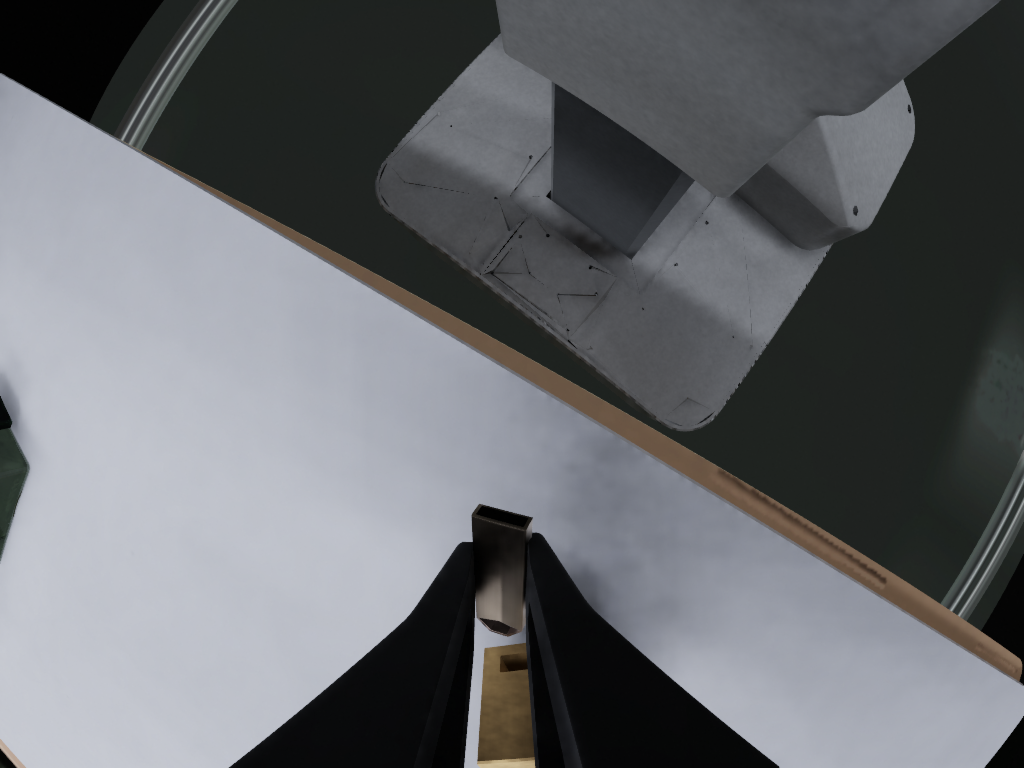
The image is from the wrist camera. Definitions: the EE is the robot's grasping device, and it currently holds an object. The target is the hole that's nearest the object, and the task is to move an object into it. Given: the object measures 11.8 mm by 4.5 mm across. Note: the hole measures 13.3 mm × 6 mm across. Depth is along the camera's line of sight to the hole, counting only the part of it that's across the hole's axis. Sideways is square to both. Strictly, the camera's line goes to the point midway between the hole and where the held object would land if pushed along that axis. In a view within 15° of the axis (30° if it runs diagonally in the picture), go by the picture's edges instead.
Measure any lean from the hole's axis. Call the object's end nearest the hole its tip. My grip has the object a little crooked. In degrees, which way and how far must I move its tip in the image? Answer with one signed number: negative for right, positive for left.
-15°
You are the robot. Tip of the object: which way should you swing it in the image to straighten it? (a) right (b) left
a
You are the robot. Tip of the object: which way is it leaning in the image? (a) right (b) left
b
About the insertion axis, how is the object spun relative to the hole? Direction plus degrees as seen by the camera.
CW 20°
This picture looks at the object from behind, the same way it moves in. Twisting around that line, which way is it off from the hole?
Clockwise.
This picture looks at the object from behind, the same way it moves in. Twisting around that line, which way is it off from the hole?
Clockwise.
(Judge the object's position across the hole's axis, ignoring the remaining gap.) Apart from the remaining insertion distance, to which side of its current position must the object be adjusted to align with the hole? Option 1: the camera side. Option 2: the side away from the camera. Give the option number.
2
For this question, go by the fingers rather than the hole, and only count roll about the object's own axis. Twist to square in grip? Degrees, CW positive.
-22°
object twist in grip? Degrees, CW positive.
+22°
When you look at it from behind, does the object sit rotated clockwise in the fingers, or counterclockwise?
clockwise
